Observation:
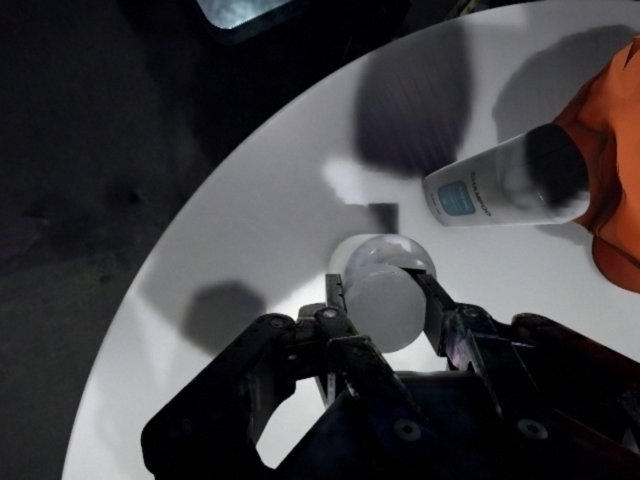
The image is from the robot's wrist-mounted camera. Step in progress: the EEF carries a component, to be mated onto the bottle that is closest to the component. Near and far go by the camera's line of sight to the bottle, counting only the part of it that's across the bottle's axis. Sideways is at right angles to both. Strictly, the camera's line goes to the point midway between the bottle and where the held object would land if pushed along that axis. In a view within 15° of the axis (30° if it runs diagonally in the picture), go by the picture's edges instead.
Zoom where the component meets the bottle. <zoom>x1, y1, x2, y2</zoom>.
<zoom>290, 210, 530, 450</zoom>
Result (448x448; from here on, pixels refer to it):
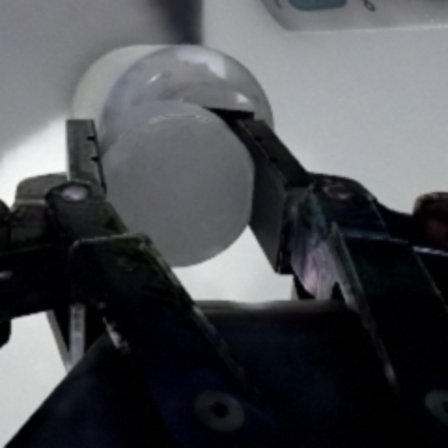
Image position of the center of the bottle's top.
[214, 146]
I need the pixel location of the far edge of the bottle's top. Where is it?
[264, 173]
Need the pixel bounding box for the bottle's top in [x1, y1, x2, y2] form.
[157, 87, 270, 204]
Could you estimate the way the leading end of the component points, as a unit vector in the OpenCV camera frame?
[-0.02, -0.23, 0.97]
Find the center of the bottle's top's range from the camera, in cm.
18.4 cm
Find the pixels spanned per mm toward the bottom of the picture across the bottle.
3.6
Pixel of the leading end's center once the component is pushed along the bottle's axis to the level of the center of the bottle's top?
[156, 162]
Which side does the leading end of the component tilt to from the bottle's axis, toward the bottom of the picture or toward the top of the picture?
up
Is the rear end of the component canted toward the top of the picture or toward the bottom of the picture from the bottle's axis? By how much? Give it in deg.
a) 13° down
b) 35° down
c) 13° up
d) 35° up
a
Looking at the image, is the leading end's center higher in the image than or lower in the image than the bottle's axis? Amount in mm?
lower, 11.4 mm
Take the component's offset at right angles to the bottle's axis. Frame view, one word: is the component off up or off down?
down
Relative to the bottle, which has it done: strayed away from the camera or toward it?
toward
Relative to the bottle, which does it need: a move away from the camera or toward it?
away
